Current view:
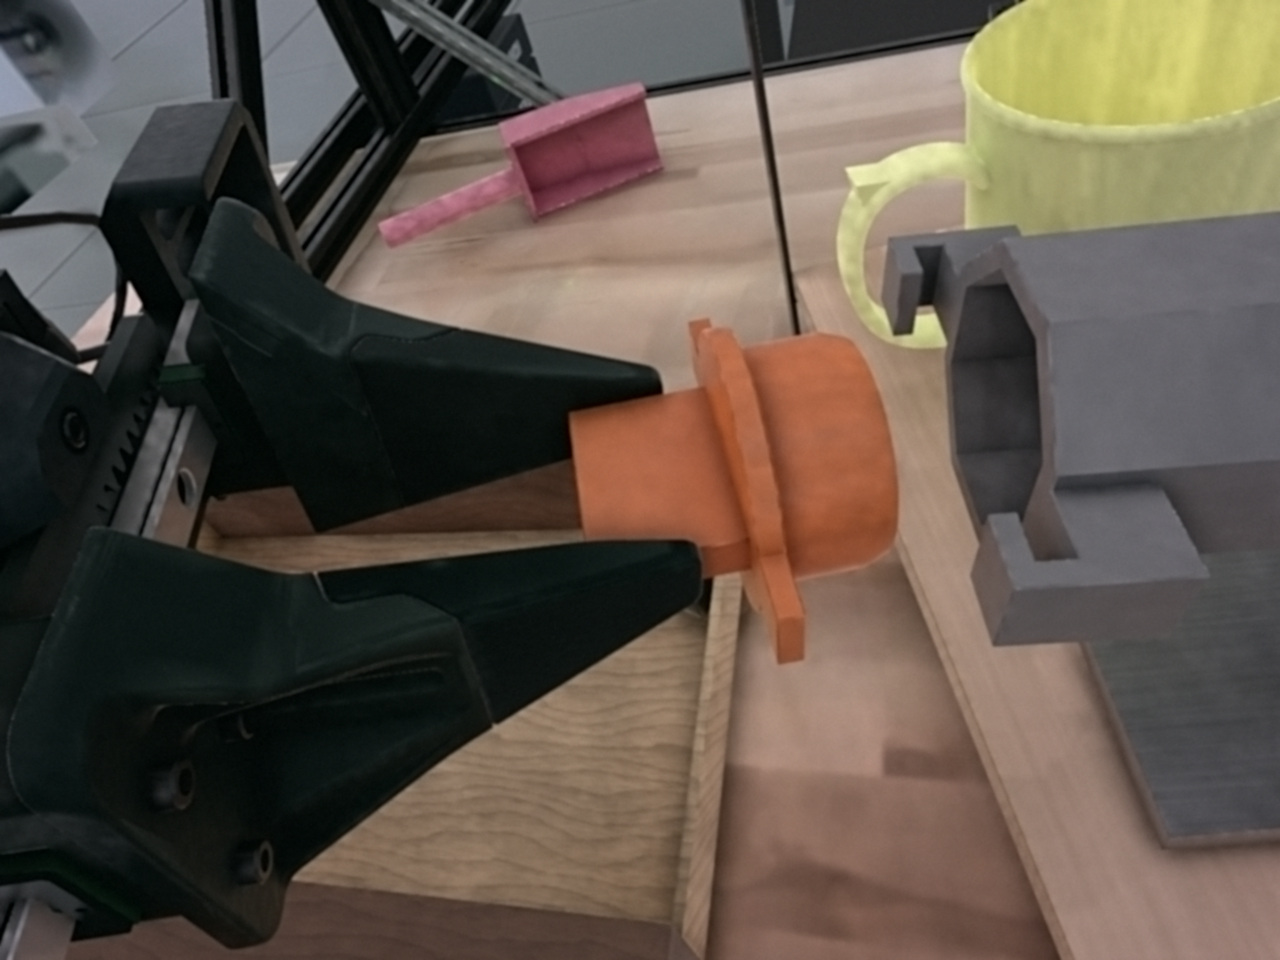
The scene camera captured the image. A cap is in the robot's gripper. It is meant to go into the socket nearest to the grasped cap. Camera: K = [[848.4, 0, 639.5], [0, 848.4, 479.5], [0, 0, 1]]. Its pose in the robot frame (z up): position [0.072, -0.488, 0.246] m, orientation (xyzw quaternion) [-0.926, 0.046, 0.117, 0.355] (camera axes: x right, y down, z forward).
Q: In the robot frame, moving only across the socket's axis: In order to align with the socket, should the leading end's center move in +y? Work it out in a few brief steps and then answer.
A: Move down in the image ≈ -4.6 mm, along [-0.10, -0.72, -0.69]
Move away from the camera ≈ -1.3 mm, along [-0.10, 0.70, -0.71]
y: -4.6 × -0.72 + -1.3 × 0.7 = 2.4 mm
So: Yes
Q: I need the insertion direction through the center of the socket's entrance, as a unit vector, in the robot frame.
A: [0.99, 0.00, -0.14]
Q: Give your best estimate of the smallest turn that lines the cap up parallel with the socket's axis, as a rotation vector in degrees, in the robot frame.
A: [-1, 1, -8]
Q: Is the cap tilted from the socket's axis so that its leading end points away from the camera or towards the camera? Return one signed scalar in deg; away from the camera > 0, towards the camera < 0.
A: 5
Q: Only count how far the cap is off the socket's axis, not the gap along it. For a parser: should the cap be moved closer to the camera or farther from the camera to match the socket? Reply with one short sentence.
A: It should be moved closer to the camera.
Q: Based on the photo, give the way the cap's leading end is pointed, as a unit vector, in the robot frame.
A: [0.98, 0.14, -0.12]
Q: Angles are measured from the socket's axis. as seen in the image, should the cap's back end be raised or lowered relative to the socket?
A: it should be raised.
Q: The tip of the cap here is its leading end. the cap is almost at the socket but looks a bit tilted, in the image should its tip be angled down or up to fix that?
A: its tip should be angled down.
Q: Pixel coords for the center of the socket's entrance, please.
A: [990, 406]
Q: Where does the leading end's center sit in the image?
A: [860, 445]
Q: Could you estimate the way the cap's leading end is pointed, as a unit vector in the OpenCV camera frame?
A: [0.98, -0.19, 0.00]
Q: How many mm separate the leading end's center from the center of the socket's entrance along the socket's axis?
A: 20.3 mm
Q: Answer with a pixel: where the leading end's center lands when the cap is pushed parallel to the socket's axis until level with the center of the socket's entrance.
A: [989, 435]
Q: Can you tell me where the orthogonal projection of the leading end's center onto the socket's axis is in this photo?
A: [860, 416]
